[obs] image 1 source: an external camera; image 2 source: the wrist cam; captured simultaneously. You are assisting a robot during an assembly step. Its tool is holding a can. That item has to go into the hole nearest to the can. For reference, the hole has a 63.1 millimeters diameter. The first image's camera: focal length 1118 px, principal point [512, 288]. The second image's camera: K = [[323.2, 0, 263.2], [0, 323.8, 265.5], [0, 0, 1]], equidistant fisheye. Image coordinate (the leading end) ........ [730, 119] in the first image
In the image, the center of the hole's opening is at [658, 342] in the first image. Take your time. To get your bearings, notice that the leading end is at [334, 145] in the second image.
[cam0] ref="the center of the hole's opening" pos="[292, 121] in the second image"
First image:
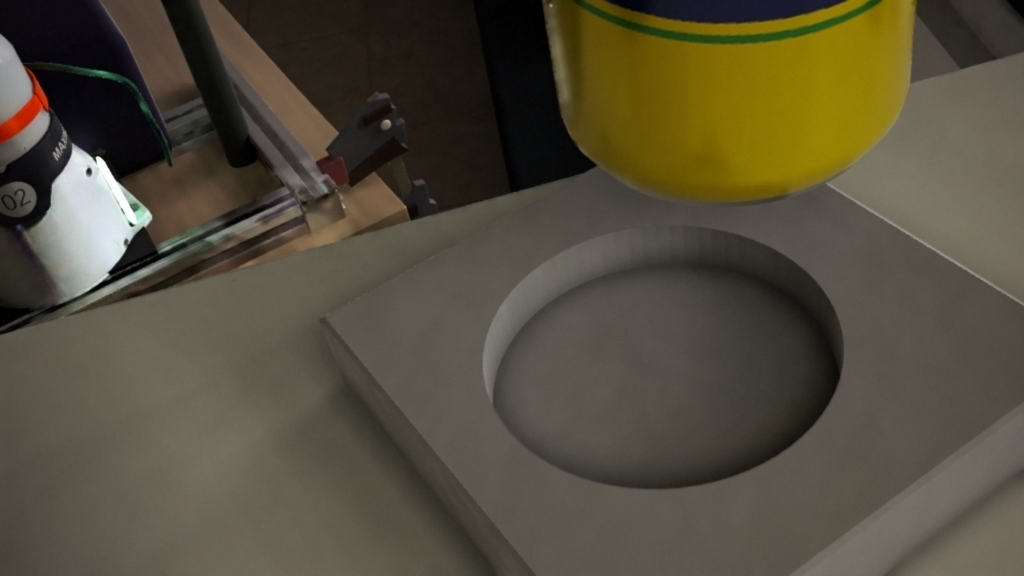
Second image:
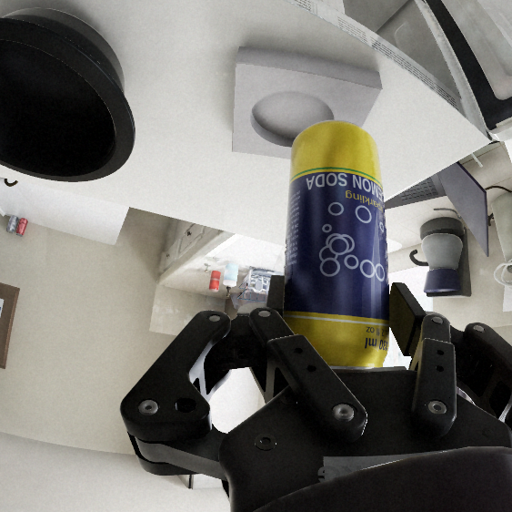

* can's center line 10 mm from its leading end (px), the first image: [728, 70]
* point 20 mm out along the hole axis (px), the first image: [650, 259]
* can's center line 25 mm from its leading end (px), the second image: [335, 174]
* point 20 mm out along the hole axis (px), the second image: [290, 141]
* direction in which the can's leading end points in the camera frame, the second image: [0.09, -0.94, 0.33]
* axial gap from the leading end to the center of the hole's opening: 27.1 mm
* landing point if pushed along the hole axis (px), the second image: [333, 117]
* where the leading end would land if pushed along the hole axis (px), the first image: [733, 234]

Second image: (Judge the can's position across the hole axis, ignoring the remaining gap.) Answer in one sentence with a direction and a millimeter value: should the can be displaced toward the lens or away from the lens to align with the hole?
It should be displaced 6.3 mm away from the lens.

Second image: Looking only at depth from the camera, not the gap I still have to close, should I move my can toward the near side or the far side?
Toward the far side.

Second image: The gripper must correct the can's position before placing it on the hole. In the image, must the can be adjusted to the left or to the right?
To the left

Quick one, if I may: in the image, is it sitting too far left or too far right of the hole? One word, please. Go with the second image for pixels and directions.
right

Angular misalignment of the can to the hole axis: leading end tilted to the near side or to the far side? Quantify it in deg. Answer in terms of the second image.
far side, 1°

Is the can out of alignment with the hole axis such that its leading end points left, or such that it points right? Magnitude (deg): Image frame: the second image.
left, 1°

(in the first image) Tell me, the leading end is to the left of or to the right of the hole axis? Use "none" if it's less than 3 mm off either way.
right

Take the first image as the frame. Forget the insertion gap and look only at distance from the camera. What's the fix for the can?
Move it toward the camera.
